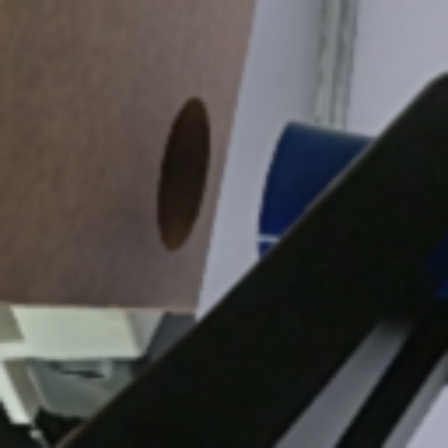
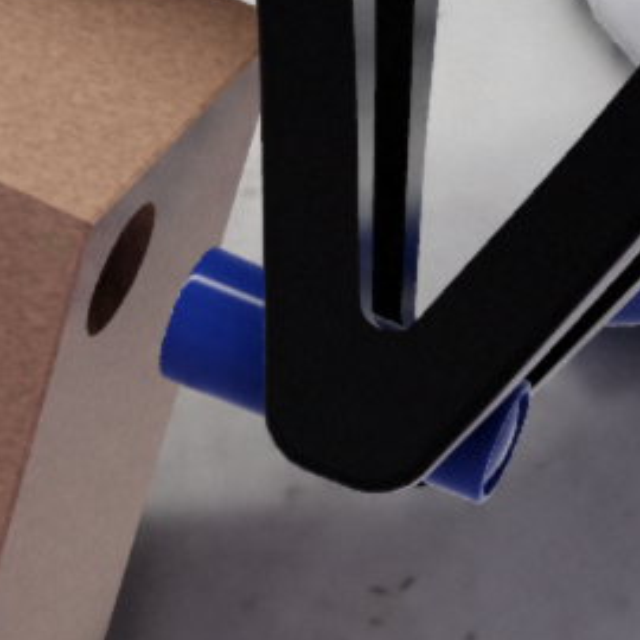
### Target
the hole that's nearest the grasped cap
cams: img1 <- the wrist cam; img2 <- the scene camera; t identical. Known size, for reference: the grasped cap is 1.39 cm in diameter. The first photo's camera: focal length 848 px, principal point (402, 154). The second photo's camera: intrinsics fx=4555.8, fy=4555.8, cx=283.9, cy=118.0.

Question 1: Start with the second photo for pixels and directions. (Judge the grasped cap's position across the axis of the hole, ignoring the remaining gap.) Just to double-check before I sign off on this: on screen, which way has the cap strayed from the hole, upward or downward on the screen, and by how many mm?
Downward, 1.0 mm
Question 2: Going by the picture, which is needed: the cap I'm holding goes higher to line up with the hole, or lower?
higher
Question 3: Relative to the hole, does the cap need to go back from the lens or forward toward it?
Back from the lens, 1.6 mm.
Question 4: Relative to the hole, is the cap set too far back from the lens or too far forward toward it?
Too far forward toward the lens, 1.6 mm.
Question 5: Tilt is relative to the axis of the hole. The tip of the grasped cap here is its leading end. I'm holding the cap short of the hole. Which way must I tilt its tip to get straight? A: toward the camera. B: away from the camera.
A
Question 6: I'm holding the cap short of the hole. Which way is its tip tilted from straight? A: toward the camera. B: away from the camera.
B
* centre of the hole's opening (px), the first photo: (186, 174)
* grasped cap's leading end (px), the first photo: (278, 191)
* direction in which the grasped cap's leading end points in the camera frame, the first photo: [-0.98, -0.19, 0.06]
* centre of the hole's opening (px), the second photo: (121, 269)
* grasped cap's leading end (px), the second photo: (189, 311)
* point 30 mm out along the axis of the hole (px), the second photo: (392, 394)
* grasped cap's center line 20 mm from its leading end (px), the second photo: (373, 388)
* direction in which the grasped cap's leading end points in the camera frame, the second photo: [-0.90, -0.36, 0.24]
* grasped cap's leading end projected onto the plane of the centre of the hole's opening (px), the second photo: (113, 276)
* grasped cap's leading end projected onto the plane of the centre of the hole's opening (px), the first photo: (191, 178)
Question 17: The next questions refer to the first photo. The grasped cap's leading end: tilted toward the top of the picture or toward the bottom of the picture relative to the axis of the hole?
up
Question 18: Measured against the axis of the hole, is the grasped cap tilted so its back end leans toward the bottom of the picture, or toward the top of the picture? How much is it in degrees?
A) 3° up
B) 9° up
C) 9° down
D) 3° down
D
